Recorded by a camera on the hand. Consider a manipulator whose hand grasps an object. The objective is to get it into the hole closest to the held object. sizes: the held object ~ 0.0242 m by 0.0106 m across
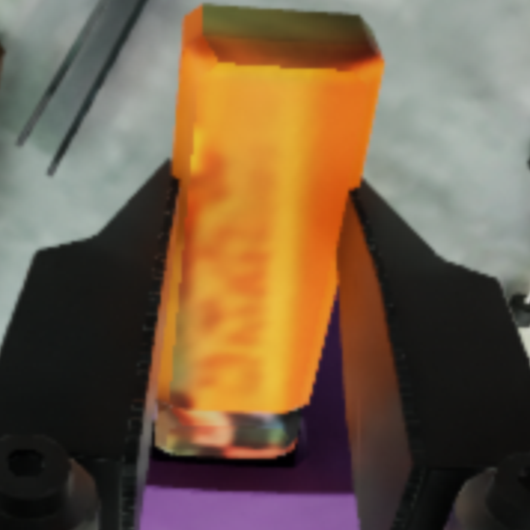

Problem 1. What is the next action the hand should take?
Swing the object's rear end 10° away from the camera, pivoting on its leading end. Roll it 2° clockwise, as seen from its rear end. Move the object 0.002 m away from the camera. Then push it straight in.
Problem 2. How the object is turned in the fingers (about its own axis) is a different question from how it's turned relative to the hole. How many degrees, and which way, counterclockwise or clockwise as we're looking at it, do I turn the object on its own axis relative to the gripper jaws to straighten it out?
4 degrees clockwise
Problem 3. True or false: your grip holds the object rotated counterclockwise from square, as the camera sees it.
True
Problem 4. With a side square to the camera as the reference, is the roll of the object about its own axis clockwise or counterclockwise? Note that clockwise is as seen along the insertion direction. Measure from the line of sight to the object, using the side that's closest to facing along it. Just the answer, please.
Counterclockwise
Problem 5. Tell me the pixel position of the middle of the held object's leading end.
[223, 439]
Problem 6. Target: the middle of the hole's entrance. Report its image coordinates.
[224, 436]
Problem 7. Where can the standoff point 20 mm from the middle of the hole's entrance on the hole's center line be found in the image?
[234, 353]
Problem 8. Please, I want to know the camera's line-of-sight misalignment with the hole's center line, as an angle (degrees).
45°
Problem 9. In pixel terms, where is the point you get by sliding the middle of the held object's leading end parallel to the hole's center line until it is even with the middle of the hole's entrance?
[222, 445]
